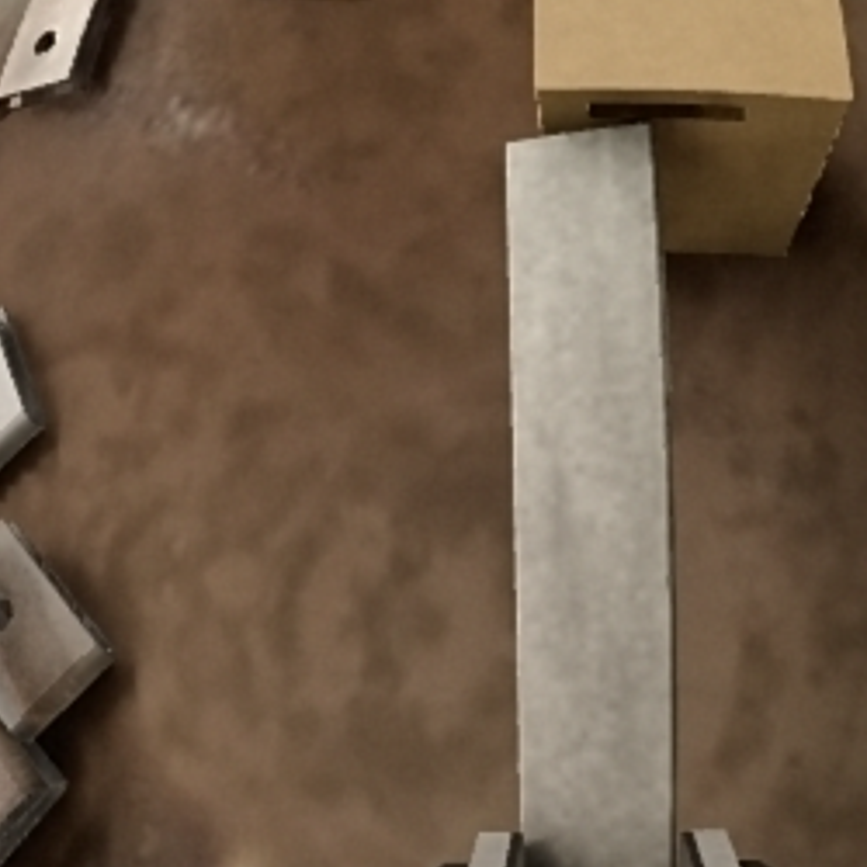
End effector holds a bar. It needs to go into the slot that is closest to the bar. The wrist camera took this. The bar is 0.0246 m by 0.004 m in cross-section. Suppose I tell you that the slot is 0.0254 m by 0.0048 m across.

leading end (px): (580, 135)

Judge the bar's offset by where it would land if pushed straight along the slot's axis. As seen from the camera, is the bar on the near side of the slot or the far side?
far

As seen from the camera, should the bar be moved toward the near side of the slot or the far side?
near
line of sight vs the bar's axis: 63°

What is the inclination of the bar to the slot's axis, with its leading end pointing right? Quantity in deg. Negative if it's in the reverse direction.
-2

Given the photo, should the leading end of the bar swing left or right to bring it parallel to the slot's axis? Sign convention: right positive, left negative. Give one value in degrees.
+2

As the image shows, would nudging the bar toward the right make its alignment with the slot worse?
No
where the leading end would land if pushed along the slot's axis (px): (580, 127)
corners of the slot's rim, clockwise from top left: (587, 102), (750, 106), (746, 121), (588, 117)

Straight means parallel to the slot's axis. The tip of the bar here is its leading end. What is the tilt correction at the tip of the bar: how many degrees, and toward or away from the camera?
3° away from the camera
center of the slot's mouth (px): (668, 111)
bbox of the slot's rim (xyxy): [587, 102, 750, 121]

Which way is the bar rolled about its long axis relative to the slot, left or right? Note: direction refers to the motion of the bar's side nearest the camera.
left

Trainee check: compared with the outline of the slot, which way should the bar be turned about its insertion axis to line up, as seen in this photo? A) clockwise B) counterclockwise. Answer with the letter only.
A
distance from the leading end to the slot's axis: 15 mm
